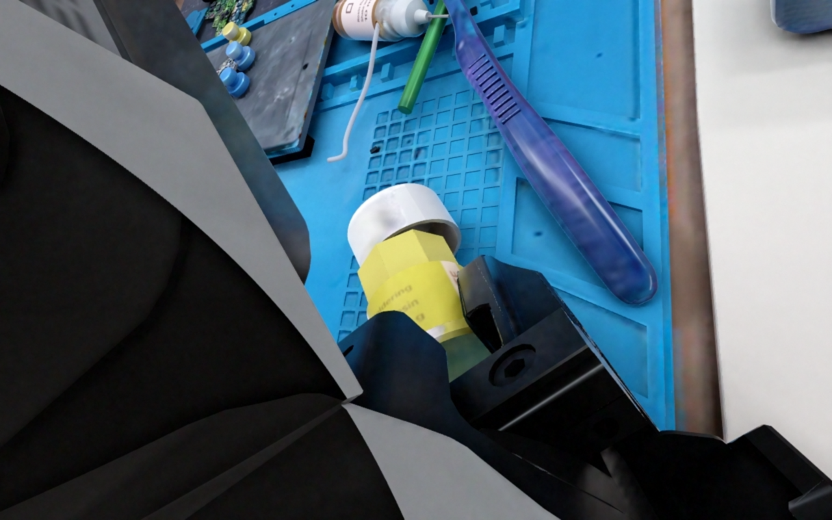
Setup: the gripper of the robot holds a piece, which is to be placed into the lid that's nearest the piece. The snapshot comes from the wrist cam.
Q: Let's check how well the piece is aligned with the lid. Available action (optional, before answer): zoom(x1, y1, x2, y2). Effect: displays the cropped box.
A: zoom(280, 190, 520, 430)
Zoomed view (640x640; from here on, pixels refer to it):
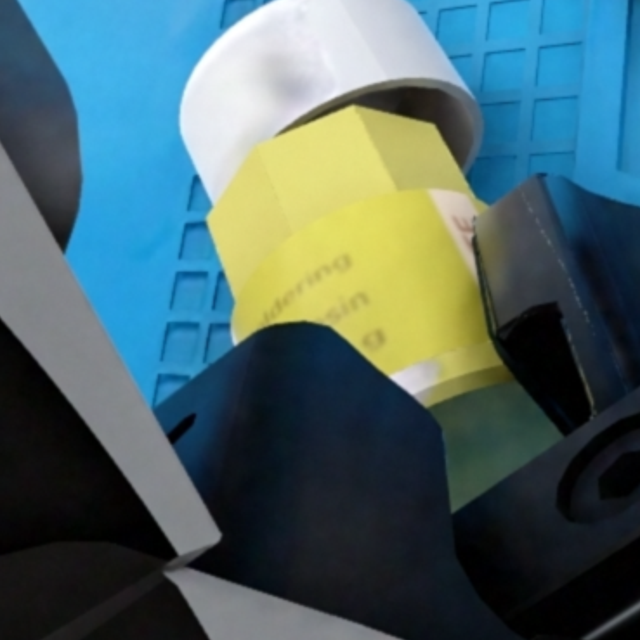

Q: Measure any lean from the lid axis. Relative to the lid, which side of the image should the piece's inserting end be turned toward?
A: Left

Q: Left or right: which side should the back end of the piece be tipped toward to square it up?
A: Right

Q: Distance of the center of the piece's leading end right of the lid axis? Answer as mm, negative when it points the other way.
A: -4.0

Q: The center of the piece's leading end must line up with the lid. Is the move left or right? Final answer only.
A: Right

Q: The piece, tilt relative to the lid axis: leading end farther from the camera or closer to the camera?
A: Farther

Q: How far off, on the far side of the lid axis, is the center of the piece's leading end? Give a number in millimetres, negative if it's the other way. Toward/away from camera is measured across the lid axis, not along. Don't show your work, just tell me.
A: -3.0

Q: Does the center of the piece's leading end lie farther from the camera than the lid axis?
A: No
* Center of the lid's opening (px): [357, 179]
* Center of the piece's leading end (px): [331, 200]
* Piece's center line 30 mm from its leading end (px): [425, 408]
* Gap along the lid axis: 2.8 mm
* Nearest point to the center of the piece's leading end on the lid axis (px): [367, 196]
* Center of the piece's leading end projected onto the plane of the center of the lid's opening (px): [322, 183]
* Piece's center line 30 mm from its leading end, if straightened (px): [444, 413]
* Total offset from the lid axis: 5.0 mm
